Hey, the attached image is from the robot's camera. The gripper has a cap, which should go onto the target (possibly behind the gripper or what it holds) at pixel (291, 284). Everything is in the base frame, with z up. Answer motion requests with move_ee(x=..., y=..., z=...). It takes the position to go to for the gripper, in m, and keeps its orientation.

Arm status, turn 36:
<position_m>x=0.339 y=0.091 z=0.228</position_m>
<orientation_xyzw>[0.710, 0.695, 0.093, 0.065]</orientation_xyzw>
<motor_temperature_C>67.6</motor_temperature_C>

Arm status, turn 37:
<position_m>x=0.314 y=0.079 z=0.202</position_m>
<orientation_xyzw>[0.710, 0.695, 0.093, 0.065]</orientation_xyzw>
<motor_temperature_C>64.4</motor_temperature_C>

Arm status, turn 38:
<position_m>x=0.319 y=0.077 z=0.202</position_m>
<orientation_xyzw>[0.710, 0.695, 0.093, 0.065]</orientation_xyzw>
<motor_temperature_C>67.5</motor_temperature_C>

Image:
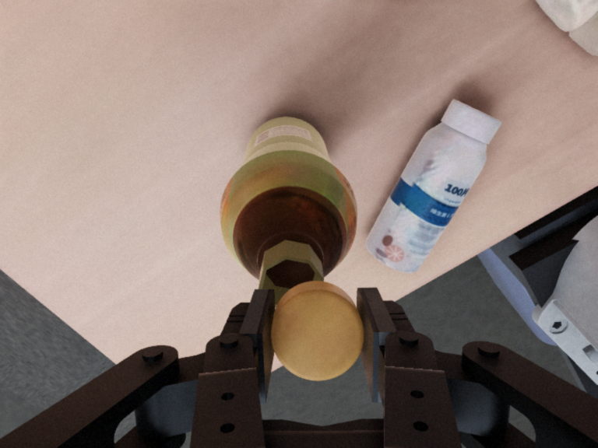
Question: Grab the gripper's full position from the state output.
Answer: x=0.319 y=0.077 z=0.202

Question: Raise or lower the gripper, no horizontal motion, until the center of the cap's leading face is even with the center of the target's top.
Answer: move_ee(x=0.319, y=0.077, z=0.186)

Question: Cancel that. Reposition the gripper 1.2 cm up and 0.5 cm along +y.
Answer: move_ee(x=0.319, y=0.082, z=0.214)

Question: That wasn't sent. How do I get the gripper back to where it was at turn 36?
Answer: move_ee(x=0.339, y=0.091, z=0.228)
